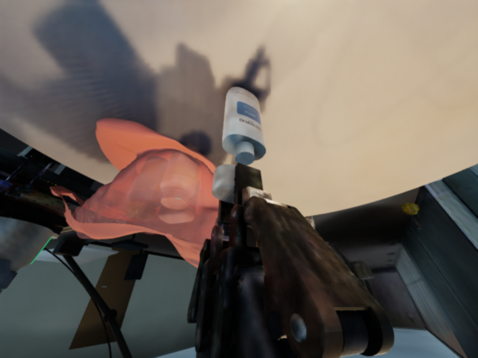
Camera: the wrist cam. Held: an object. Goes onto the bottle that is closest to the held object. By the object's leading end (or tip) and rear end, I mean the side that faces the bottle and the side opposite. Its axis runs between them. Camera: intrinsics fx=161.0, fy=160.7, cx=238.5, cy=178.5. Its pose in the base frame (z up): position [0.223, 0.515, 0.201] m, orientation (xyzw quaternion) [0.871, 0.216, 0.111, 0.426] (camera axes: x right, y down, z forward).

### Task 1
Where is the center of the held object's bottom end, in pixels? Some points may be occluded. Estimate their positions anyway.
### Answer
(238, 177)
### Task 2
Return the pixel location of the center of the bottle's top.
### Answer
(244, 159)
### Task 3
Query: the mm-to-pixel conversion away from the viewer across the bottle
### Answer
0.8
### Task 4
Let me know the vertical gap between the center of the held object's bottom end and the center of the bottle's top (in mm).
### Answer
17.1
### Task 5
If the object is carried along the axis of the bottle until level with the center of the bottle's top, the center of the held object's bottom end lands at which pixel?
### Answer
(238, 163)
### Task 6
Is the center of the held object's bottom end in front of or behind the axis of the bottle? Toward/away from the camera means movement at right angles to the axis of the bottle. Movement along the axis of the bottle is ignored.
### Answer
behind
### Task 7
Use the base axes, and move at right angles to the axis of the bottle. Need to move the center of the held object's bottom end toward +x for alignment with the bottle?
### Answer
yes
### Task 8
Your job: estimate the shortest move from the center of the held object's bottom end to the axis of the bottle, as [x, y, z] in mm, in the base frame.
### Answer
[2.5, 7.9, 0.0]
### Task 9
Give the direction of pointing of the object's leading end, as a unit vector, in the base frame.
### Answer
[-0.01, 0.00, -1.00]
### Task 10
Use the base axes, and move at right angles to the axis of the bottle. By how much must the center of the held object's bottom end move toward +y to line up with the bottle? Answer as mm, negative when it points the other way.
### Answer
7.9
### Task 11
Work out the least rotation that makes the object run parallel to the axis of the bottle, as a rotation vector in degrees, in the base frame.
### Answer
[0, -1, 0]
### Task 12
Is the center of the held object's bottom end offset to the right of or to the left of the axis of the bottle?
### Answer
left
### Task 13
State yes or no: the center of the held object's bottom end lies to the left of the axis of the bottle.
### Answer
yes
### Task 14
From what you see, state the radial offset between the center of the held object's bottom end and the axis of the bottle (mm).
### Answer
8.3
